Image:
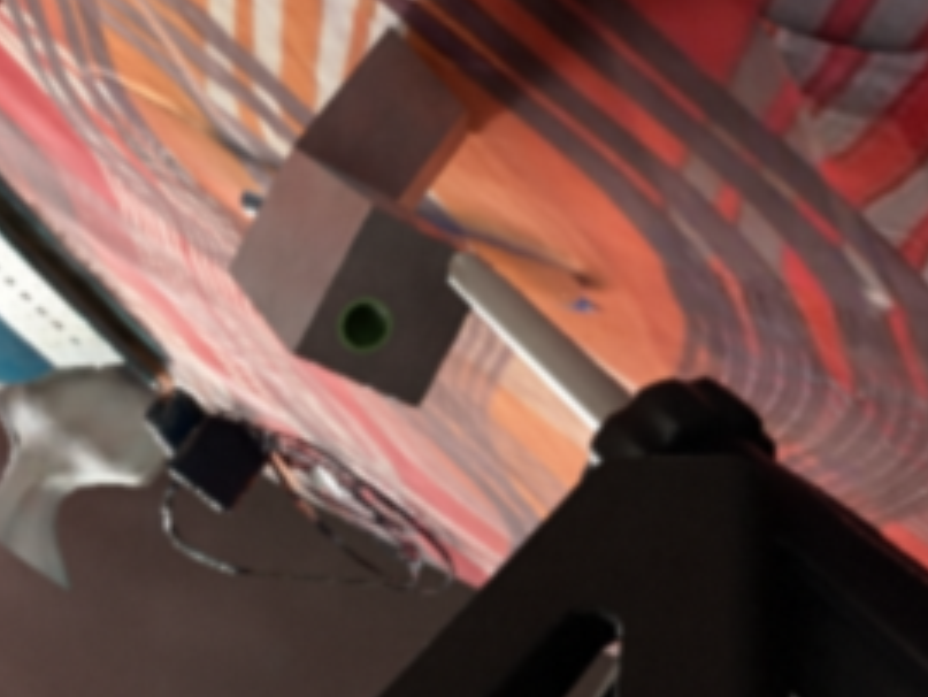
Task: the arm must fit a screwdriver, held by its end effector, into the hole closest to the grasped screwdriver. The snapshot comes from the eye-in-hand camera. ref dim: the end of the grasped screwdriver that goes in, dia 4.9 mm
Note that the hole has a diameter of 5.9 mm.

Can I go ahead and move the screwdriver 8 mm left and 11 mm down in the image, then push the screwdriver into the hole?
No. Swing the screwdriver's back end 8 deg up in the image, pivoting on its leading end. Then make that move, and slide it straight in.
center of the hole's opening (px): (365, 325)
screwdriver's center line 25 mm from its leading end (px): (553, 354)
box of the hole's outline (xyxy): [342, 303, 387, 347]
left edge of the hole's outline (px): (342, 328)
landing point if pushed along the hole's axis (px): (418, 232)
